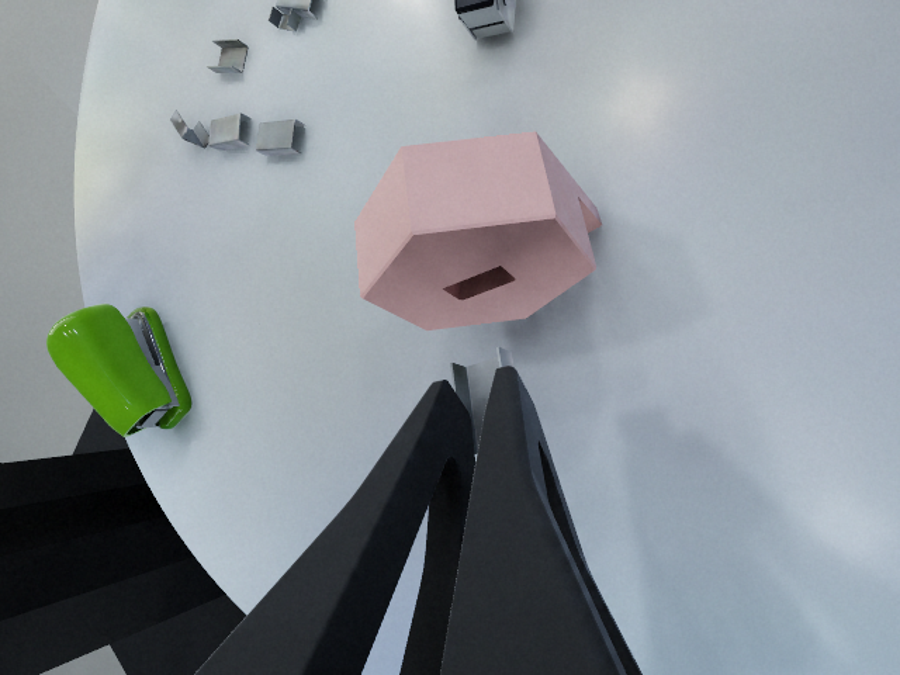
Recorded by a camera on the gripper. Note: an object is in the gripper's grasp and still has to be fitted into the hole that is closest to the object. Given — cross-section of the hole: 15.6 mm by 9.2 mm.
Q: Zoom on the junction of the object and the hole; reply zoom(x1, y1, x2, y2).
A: zoom(360, 190, 580, 410)
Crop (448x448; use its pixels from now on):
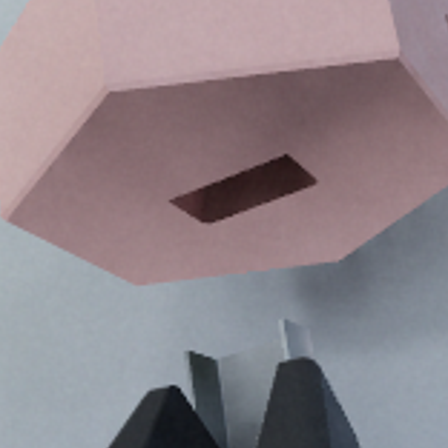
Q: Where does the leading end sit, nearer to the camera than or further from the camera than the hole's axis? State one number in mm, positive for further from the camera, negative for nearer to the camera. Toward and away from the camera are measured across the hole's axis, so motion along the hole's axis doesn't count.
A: -5.2
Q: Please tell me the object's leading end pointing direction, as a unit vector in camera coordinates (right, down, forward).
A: [-0.12, -0.93, 0.35]
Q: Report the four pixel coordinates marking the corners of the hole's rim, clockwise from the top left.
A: (167, 200), (287, 153), (320, 182), (206, 225)
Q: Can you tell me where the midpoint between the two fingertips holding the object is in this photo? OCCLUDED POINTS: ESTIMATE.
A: (250, 409)
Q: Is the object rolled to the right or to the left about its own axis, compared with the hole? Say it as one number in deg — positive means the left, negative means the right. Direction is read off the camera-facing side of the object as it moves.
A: 6
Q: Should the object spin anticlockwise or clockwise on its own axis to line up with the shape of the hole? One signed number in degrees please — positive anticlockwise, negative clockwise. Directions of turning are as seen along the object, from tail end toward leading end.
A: -6
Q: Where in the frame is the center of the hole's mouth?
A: (244, 191)
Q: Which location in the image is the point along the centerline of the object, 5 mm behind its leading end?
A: (254, 385)
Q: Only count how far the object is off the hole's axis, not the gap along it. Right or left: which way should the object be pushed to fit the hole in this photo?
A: It should be pushed to the right.
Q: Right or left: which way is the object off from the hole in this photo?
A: It's off to the left.
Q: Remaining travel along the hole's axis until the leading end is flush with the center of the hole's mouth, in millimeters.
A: 20.2 mm
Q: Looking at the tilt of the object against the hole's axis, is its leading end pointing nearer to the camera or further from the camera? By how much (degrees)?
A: 1 degree nearer
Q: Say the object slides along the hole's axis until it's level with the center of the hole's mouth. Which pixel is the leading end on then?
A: (220, 174)
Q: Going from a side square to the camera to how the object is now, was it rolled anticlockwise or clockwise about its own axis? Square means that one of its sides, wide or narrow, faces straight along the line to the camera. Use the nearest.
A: anticlockwise
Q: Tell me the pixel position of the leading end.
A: (247, 340)
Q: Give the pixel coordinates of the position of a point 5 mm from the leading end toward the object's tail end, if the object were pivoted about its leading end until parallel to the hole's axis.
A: (254, 385)
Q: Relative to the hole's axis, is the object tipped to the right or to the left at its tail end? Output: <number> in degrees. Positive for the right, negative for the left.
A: -1
